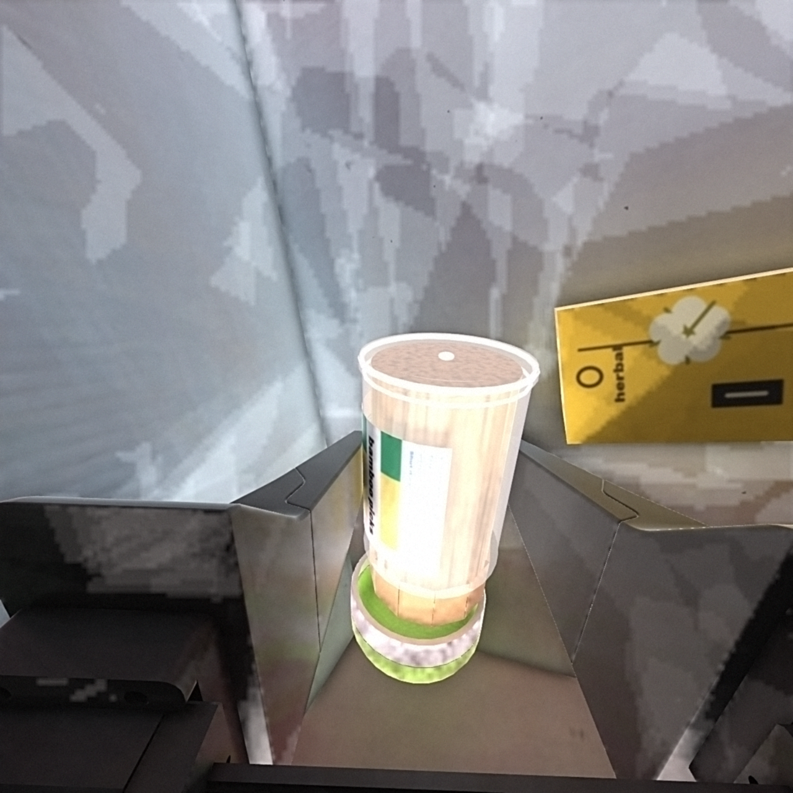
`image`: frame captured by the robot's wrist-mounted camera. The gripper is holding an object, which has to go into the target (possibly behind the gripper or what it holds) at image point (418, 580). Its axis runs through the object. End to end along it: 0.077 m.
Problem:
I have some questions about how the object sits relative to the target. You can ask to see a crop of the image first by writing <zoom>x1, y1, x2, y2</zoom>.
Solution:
<zoom>140, 260, 610, 730</zoom>
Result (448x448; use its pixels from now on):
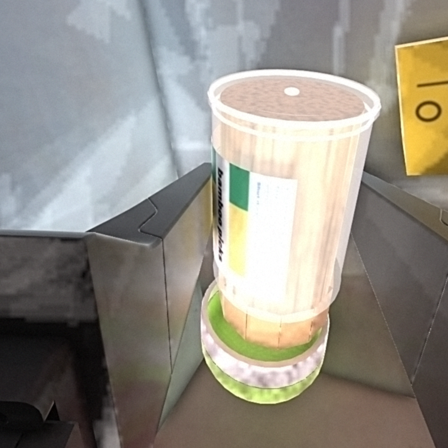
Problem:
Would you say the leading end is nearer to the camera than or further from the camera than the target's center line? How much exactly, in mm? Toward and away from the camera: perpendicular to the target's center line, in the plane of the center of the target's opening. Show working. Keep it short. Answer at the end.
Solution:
Leading end at (273, 293), target at (264, 305)
Gap along the axis ≈ 3.0 mm
Pushed straight in, it lands at (272, 300)
Its miss has a component of 6.4 px further from the camera
Scale that way ≈ 2.21 px/mm
Offset = 6.4 / 2.21 = 2.9 mm
Answer: 2.9 mm further
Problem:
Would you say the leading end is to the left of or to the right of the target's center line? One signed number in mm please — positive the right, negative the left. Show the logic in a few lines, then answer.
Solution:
Leading end at (273, 293), target at (264, 305)
Gap along the axis ≈ 3.0 mm
Pushed straight in, it lands at (272, 300)
Its miss has a component of 7.3 px to the right
Scale that way ≈ 2.79 px/mm
Offset = 7.3 / 2.79 = 2.6 mm
Answer: +2.6
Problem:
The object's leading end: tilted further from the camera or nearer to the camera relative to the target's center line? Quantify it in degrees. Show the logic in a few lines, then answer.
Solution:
If it were straight, the object would be seen about 46° from end-on
It's seen about 39° from end-on
Its rear end leans 46 - 39 = 7° nearer to the camera, so its leading end points further from the camera
Answer: 7 deg further
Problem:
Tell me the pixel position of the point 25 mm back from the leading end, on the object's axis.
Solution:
(278, 240)
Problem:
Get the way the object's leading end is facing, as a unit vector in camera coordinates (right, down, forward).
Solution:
[-0.03, 0.91, 0.41]
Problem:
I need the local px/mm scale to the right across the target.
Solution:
2.8
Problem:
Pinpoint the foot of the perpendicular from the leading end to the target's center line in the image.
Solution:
(265, 298)
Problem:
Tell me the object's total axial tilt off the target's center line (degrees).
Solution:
8
